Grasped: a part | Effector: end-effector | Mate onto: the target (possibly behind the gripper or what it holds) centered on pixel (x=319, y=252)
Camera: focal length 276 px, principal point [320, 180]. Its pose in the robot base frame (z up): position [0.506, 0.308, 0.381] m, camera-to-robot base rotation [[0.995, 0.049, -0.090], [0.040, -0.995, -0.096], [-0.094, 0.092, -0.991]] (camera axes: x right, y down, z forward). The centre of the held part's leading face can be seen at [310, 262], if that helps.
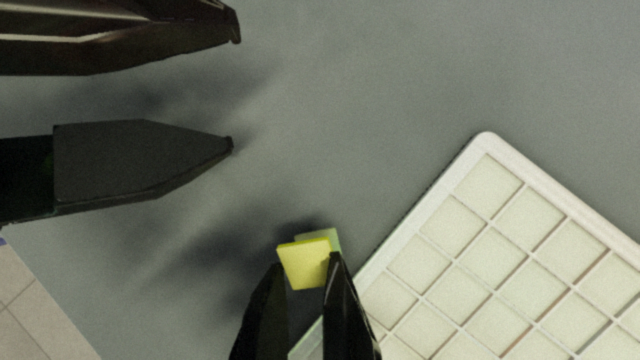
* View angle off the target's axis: 21 deg
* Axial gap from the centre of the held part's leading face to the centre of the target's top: 31.9 mm
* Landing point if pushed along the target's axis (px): [316, 242]
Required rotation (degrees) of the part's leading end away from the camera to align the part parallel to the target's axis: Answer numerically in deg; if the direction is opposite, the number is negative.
17
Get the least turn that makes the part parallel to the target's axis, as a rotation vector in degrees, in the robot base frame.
[-17, 2, 0]
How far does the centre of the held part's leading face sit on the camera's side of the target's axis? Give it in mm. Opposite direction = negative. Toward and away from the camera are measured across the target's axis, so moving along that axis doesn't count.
5.9
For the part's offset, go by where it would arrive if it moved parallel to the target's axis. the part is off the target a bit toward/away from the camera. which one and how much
toward, 5.9 mm
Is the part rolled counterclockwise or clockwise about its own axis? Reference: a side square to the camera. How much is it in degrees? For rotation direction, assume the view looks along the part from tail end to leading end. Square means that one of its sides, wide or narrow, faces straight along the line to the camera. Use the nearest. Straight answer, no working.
29 deg counterclockwise
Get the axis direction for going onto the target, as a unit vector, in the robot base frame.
[0.00, 0.00, -1.00]
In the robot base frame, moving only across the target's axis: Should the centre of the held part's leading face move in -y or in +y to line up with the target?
-y
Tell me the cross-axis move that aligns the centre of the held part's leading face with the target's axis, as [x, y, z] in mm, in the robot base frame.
[1.7, -6.5, 0.0]
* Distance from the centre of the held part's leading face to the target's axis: 6.7 mm
